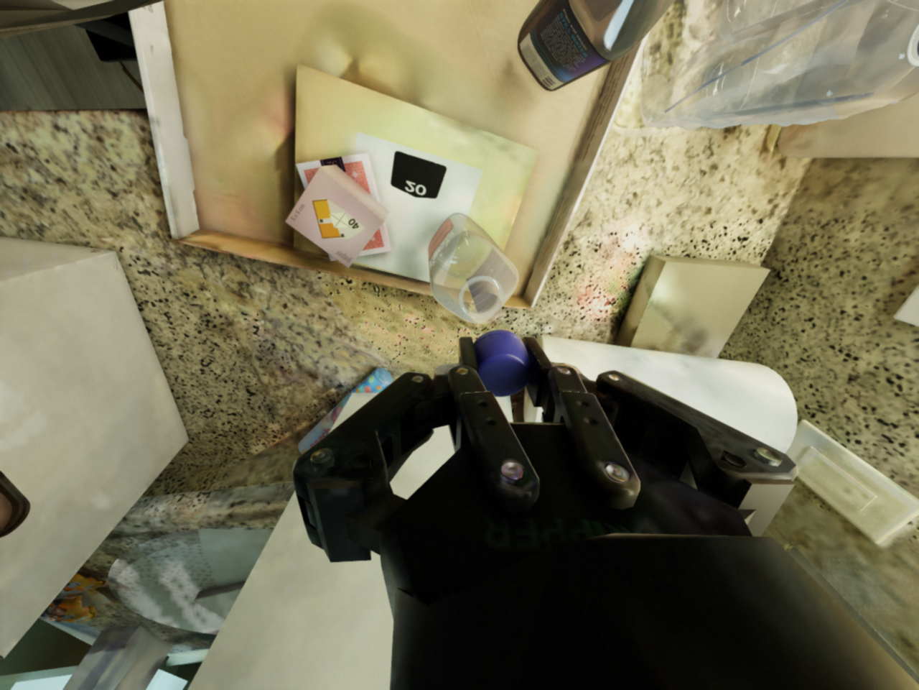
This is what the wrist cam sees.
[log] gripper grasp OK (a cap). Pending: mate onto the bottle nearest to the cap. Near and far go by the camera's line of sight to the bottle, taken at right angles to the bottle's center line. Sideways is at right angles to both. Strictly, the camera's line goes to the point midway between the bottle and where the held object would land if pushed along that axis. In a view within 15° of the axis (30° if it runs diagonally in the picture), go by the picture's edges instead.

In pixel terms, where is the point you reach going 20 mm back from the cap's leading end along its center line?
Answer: [502, 375]

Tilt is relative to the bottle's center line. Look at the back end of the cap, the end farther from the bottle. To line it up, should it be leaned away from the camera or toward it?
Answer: Toward it

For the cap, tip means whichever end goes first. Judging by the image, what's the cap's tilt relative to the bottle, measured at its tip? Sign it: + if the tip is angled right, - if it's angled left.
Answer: 6°

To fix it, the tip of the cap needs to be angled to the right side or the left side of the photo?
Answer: It needs to be angled to the left side.

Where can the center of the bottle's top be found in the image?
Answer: [485, 308]

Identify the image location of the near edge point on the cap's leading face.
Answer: [488, 330]

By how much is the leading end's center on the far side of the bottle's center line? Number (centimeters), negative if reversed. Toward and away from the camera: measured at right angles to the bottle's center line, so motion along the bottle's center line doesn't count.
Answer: 0.23

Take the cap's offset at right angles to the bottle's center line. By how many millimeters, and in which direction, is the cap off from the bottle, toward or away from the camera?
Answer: 2.3 mm away from the camera

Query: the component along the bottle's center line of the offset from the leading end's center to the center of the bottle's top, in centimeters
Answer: 4.75 cm

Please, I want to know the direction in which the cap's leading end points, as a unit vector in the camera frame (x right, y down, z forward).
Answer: [-0.02, -0.60, 0.80]

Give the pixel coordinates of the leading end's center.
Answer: [497, 350]

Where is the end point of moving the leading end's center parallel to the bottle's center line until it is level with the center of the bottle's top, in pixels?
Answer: [482, 313]
